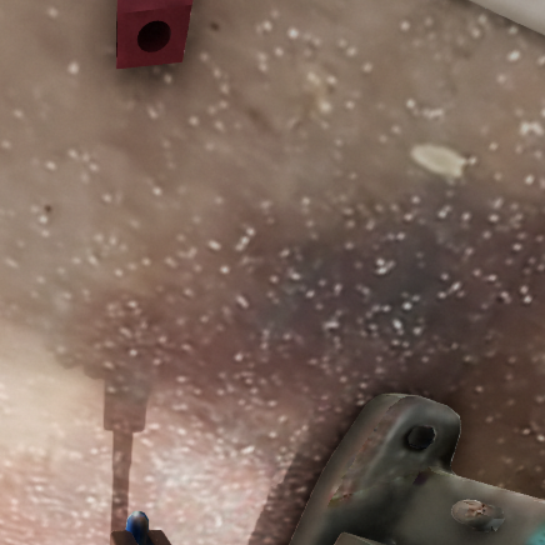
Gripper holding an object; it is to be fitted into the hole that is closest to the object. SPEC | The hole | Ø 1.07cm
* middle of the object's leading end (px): [138, 513]
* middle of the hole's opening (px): [153, 37]
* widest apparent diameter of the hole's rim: 36 px
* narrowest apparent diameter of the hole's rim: 29 px
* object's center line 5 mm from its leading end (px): [137, 526]
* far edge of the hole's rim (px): [153, 52]
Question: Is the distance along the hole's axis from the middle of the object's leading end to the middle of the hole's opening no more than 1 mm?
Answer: no
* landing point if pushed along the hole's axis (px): [153, 36]
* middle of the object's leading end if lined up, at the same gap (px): [139, 513]
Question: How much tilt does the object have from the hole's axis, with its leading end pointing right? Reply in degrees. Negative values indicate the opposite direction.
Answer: 3
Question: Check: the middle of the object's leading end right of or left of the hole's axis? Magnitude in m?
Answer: 0.0001 m left
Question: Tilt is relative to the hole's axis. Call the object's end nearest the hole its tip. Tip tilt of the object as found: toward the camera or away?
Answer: As found, the tip is tilted 25° toward the camera.
